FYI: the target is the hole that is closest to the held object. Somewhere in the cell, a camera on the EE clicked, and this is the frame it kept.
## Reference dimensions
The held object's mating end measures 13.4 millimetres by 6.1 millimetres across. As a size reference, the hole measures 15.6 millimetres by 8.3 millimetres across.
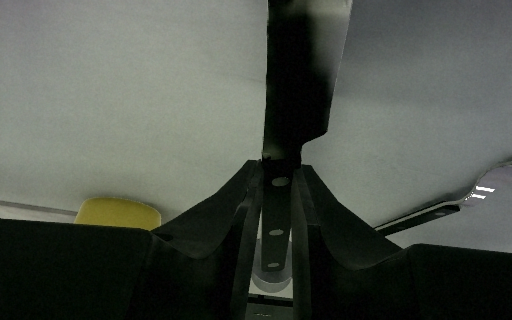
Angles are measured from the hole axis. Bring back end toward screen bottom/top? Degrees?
Toward screen bottom, 8.1°
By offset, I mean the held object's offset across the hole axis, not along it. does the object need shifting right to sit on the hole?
yes
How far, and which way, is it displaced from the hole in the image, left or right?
1 mm left
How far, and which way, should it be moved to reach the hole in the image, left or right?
1 mm right
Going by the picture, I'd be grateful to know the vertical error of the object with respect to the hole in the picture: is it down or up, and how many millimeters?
Down, 6 mm
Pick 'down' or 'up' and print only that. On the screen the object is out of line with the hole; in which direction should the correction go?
up
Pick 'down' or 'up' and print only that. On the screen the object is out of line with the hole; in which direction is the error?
down
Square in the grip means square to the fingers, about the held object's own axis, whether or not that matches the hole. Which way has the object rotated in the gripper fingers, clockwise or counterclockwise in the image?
Counterclockwise
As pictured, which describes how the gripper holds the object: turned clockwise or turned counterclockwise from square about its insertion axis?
It's held turned counterclockwise from square.
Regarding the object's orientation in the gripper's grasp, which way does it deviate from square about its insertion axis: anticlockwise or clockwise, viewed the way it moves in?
Anticlockwise
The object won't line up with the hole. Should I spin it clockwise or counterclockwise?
Spin it 10.8° clockwise.
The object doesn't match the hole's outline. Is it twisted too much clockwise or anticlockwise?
anticlockwise
